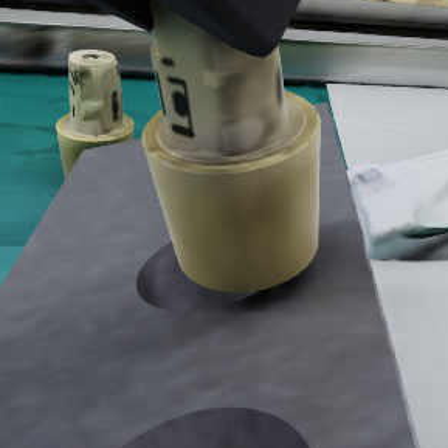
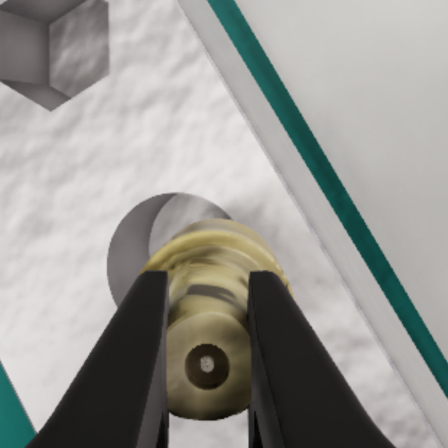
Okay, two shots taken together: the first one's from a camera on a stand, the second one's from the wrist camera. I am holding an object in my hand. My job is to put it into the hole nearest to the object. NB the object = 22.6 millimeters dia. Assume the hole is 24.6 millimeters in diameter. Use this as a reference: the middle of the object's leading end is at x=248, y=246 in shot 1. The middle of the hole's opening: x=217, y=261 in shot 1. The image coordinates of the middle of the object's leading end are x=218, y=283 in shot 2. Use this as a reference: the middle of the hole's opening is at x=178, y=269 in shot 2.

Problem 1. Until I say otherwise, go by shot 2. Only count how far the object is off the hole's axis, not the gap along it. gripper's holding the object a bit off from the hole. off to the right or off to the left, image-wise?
to the right
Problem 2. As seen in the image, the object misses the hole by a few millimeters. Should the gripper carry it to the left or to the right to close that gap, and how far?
To the left, 7 mm
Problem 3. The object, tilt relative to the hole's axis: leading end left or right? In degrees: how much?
left, 10 deg
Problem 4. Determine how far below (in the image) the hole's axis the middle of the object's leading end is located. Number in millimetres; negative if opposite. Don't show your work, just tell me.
1
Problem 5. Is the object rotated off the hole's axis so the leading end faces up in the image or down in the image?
up
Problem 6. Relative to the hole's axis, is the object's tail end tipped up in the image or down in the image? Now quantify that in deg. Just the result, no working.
down, 4 deg
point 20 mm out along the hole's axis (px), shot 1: x=181, y=138
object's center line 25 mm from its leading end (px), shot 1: x=226, y=83
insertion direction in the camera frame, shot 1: [0.17, 0.89, 0.43]
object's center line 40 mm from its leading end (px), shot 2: x=204, y=365
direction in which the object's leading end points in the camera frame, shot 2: [0.05, 0.03, 1.00]
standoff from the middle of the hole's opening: 4 mm
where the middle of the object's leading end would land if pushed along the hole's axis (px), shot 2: x=223, y=278
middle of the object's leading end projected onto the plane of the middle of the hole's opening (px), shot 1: x=255, y=270
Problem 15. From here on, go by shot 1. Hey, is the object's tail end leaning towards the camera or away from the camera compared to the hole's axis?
towards
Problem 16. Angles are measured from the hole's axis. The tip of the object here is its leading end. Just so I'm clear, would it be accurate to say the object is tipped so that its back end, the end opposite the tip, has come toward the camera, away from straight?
Yes
